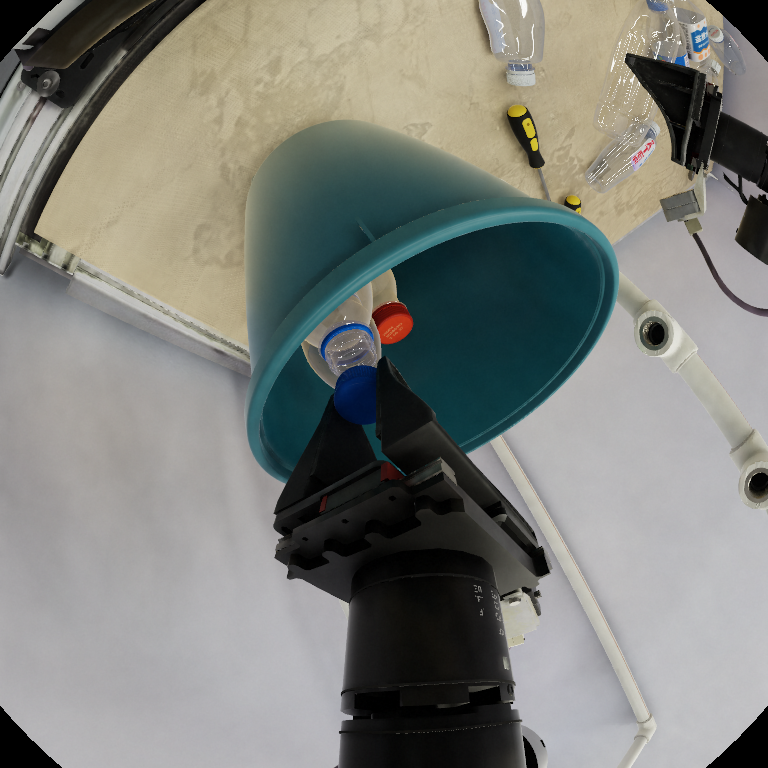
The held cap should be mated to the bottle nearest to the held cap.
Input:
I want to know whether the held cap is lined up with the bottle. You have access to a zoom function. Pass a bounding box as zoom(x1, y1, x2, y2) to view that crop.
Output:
zoom(300, 320, 420, 440)
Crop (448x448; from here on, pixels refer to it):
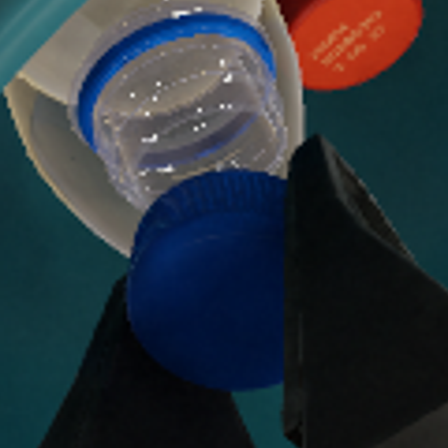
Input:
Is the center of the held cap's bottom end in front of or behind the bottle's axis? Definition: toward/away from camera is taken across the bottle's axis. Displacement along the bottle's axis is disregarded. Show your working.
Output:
Leading end at (238, 259), bottle at (207, 164)
Gap along the axis ≈ 11.4 mm
Pushed straight on, it lands at (212, 199)
Its miss has a component of 33.4 px away from the viewer
Scale that way ≈ 3.97 px/mm
Offset = 33.4 / 3.97 = 8.4 mm
=> Behind
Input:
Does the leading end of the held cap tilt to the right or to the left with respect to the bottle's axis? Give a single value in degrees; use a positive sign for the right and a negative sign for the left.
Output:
16
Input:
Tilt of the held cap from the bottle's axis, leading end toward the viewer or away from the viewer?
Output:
Away
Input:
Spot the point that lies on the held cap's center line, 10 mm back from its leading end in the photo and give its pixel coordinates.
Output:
(235, 301)
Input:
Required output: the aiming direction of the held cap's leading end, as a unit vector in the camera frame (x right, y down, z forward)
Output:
[0.00, -0.56, 0.83]
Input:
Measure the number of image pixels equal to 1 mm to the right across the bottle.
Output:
7.0
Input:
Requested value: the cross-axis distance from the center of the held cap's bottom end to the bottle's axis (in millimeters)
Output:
8.5
